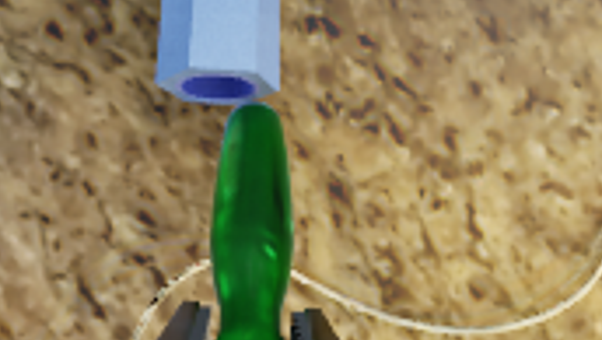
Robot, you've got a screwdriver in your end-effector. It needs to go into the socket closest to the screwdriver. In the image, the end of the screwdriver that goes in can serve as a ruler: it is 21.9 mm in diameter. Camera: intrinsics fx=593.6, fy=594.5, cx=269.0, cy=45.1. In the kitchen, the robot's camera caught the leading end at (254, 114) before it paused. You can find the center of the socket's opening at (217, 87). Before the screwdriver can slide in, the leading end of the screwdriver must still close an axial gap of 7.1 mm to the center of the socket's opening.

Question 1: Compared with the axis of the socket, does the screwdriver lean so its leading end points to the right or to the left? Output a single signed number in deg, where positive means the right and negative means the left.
1

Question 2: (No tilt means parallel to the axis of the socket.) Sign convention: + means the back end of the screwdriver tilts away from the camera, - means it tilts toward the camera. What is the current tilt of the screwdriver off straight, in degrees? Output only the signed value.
-27

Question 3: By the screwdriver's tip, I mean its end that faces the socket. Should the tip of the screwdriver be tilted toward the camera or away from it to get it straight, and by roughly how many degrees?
Toward the camera, 27°

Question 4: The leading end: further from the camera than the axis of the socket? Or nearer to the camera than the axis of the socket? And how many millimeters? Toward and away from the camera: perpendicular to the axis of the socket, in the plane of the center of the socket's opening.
Unclear from this view: probably between 1.0 mm nearer and 14.0 mm further. A closer look or another angle would help.

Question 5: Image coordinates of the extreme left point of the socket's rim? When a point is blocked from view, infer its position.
(180, 86)

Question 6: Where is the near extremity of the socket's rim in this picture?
(217, 75)

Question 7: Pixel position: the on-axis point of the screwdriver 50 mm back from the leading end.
(251, 251)

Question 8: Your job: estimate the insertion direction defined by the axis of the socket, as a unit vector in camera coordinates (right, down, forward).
[0.01, -0.92, 0.39]

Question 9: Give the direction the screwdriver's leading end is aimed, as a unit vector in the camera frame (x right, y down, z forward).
[-0.01, -0.64, 0.76]

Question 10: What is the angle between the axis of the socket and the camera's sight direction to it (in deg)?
71°

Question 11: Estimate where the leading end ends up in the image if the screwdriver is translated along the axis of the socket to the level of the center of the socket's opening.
(254, 94)
